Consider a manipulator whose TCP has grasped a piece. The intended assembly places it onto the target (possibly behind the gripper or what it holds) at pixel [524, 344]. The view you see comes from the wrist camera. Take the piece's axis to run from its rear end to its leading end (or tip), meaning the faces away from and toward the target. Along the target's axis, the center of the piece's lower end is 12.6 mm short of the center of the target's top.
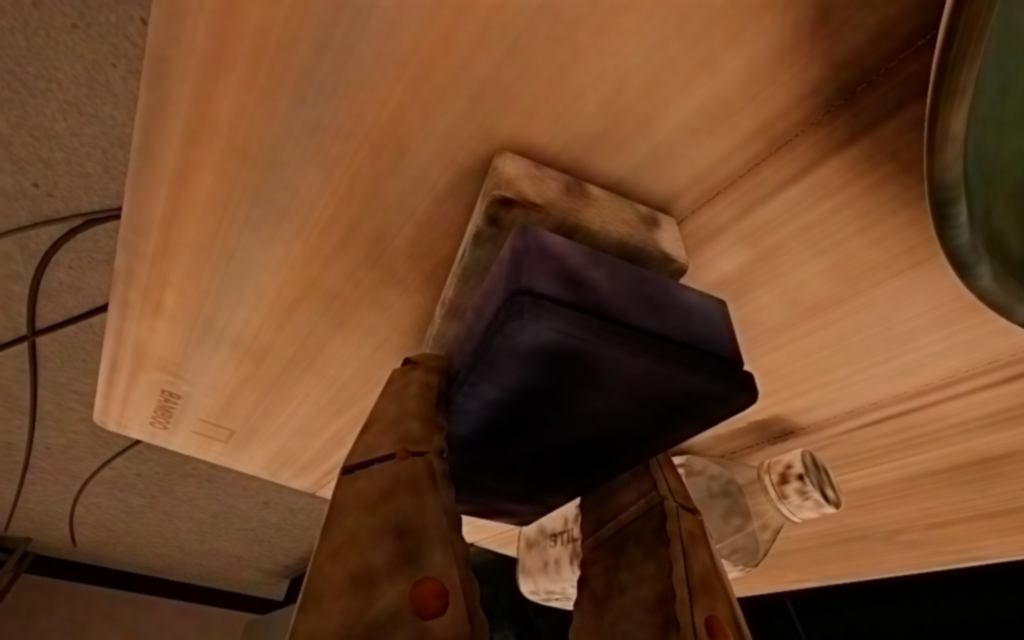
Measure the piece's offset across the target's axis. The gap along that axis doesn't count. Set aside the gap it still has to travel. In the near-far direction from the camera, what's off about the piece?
It's too far from the camera.

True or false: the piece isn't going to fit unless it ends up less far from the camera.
True

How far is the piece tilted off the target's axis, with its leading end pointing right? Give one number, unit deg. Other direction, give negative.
1

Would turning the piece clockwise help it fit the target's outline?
No.

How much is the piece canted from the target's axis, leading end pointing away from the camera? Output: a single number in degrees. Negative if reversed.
-4

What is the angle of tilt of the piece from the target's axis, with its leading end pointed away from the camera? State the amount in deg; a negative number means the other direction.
-4

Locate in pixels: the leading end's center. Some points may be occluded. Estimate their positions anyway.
(524, 381)

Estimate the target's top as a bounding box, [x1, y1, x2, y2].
[407, 188, 697, 431]

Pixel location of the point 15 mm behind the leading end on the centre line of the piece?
(521, 421)

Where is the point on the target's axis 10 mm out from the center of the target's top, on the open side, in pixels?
(523, 367)

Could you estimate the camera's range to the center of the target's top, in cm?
15.9 cm

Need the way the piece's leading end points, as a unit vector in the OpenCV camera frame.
[0.08, -0.78, 0.63]

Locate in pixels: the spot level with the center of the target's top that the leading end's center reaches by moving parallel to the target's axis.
(526, 352)
